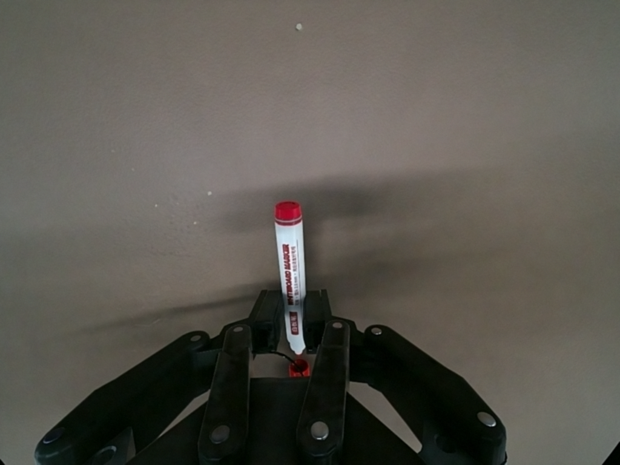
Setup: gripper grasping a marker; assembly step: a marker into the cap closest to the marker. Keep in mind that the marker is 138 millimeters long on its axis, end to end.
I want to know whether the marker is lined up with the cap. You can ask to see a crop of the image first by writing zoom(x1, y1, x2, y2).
zoom(260, 300, 360, 400)
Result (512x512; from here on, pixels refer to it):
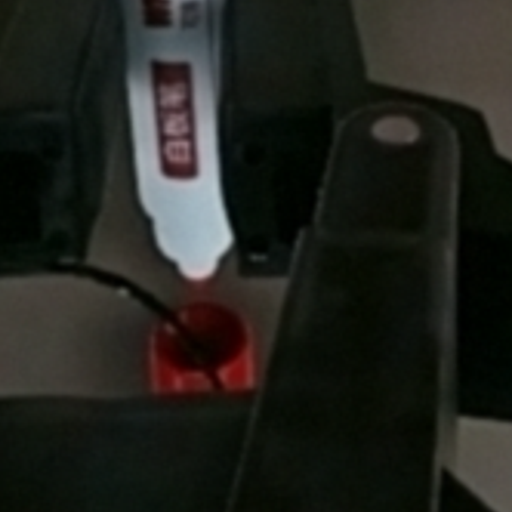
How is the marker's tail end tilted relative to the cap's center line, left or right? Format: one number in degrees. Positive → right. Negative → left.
-1.5
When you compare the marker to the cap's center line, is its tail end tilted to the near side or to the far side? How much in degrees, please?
15.2° to the near side
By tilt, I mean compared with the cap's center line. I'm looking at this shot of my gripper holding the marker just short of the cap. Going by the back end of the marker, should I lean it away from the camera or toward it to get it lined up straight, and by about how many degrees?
Away from the camera, 15.2°
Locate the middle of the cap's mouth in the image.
(200, 336)
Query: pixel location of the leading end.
(199, 283)
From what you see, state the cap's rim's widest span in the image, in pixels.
82
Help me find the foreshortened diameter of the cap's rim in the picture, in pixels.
62
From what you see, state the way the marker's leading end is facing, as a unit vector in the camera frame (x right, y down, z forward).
[0.03, 0.88, 0.47]
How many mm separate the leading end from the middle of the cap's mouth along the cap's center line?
9.1 mm
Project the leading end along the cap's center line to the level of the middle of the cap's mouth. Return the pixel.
(201, 329)
